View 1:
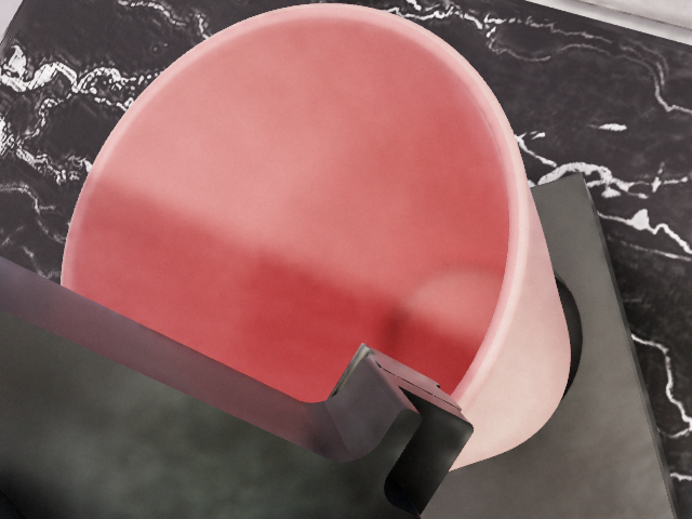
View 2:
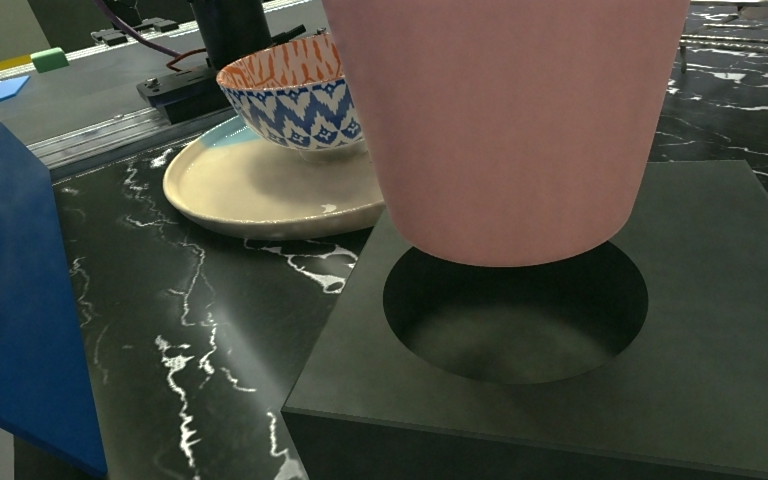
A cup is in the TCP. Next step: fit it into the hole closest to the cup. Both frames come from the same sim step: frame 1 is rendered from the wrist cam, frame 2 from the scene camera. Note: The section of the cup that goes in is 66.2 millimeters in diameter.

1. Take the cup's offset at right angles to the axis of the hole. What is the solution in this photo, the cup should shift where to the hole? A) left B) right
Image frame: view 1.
A
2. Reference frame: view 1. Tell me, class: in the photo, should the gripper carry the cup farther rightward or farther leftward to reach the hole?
It should carry it farther leftward.
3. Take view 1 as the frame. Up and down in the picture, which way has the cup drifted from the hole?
Down
